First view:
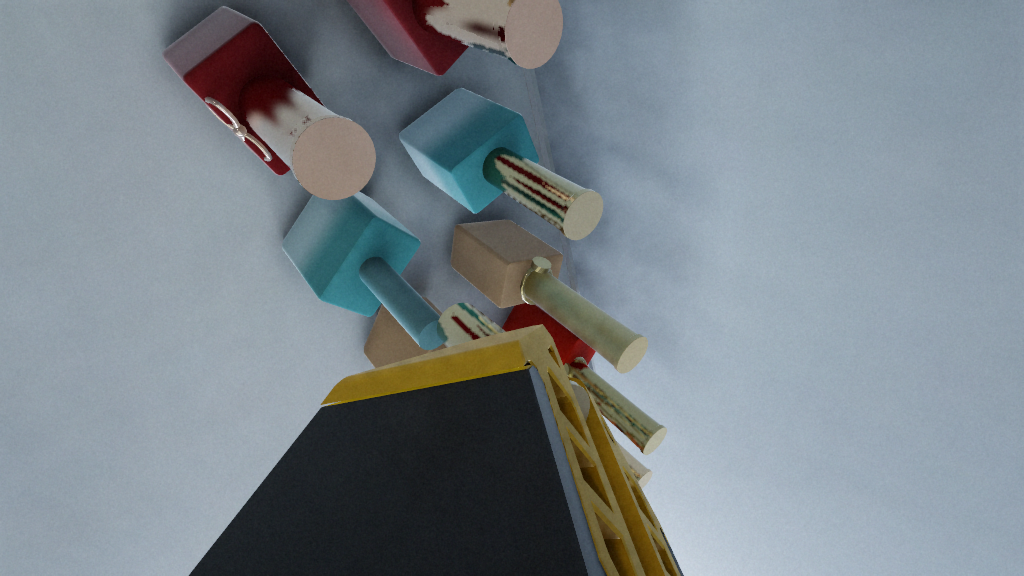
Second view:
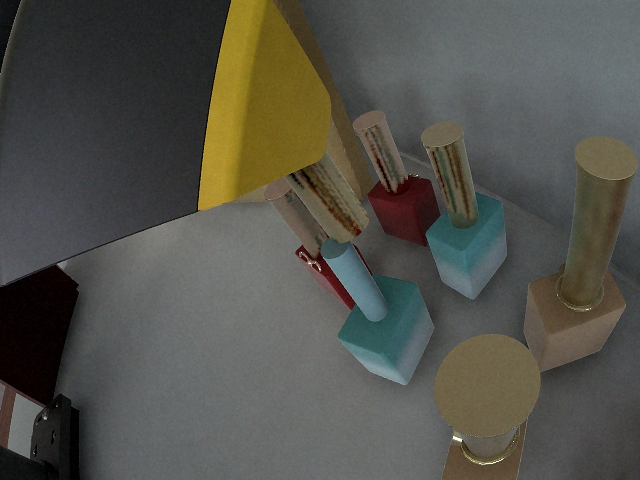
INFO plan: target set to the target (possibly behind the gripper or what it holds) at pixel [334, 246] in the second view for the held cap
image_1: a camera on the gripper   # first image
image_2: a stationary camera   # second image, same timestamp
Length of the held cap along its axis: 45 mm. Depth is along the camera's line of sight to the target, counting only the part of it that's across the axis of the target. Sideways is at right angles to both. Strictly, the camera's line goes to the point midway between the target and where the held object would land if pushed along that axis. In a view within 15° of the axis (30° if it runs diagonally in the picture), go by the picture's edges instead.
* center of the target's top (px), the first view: (434, 335)
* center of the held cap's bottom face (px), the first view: (458, 324)
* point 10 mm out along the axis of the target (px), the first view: (454, 356)
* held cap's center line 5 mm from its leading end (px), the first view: (467, 332)
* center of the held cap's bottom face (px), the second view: (350, 227)
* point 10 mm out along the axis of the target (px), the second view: (319, 222)
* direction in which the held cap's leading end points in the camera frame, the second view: [0.54, 0.71, 0.46]
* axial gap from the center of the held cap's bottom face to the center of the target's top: 2.1 mm
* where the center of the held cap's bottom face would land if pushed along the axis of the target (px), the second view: (352, 232)
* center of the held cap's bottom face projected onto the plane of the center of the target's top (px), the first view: (454, 320)

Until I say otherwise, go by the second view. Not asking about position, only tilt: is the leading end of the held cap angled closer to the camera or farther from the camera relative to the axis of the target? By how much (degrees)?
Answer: 12 degrees closer

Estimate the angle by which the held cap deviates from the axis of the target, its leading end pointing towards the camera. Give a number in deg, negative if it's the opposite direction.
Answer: +12

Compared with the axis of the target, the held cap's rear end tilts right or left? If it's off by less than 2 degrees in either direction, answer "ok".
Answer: left

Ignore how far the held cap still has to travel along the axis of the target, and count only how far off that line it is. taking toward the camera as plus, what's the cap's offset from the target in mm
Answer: -0.9 mm

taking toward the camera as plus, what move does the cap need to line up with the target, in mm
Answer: +0.9 mm
